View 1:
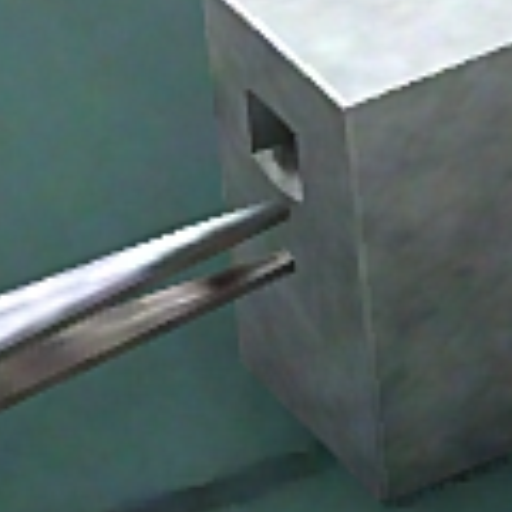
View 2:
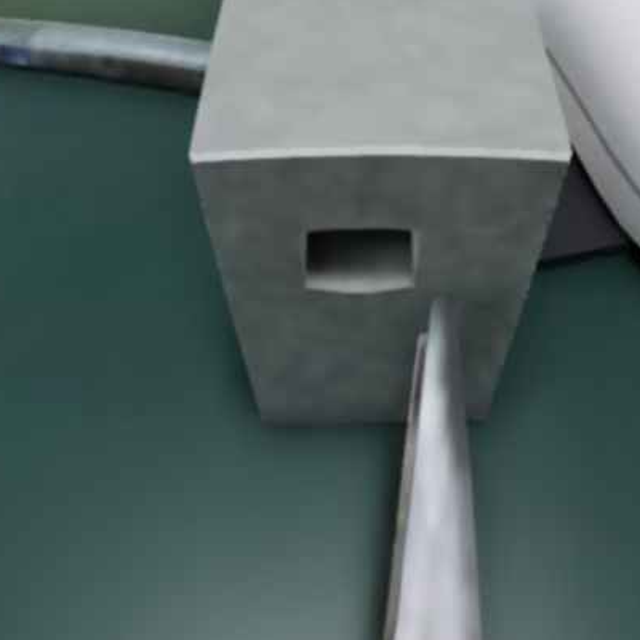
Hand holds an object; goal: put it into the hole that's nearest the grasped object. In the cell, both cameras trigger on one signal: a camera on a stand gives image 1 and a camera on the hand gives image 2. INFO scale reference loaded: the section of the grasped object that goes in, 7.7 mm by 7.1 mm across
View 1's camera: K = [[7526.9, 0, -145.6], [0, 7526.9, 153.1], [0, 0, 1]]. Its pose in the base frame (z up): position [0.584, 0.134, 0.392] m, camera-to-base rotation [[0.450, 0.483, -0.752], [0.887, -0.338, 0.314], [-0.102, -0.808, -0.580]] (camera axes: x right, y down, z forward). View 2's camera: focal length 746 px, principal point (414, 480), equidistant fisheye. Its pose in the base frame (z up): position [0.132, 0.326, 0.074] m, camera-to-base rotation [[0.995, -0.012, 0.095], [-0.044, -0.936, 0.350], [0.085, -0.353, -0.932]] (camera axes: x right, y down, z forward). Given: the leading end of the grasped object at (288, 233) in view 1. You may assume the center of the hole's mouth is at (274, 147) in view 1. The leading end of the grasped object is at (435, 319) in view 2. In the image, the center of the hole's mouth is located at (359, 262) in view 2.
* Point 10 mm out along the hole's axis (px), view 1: (168, 188)
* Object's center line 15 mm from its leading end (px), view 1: (125, 302)
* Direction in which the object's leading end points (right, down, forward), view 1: [0.90, -0.37, 0.22]
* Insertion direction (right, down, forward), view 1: [0.89, -0.34, 0.31]
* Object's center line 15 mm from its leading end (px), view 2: (432, 506)
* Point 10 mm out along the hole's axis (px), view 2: (360, 379)
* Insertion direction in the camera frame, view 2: [-0.04, -0.94, 0.35]
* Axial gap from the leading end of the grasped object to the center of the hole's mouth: 2.4 mm
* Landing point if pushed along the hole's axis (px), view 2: (434, 295)
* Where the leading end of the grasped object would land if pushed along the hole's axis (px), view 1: (313, 223)
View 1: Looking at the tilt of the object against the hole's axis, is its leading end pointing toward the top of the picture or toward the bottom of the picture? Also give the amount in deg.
1° up
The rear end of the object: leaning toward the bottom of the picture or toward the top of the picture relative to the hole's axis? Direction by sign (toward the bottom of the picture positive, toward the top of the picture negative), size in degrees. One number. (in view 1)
1
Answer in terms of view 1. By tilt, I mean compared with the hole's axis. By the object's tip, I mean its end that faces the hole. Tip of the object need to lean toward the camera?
No
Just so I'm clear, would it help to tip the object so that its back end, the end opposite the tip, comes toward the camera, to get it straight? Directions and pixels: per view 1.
Yes
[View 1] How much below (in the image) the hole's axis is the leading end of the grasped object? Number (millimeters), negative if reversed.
7.1
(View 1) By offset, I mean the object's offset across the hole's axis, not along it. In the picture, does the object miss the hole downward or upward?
It misses downward in the picture.
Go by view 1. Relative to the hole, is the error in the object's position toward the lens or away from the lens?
Toward the lens
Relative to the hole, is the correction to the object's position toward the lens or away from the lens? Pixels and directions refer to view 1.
Away from the lens
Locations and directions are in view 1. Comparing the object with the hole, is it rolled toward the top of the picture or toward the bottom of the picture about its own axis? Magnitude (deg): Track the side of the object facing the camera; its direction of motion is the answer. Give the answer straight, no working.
6° down
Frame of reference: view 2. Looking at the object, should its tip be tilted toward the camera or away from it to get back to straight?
away
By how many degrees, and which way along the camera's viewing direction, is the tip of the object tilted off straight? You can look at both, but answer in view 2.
4° toward the camera
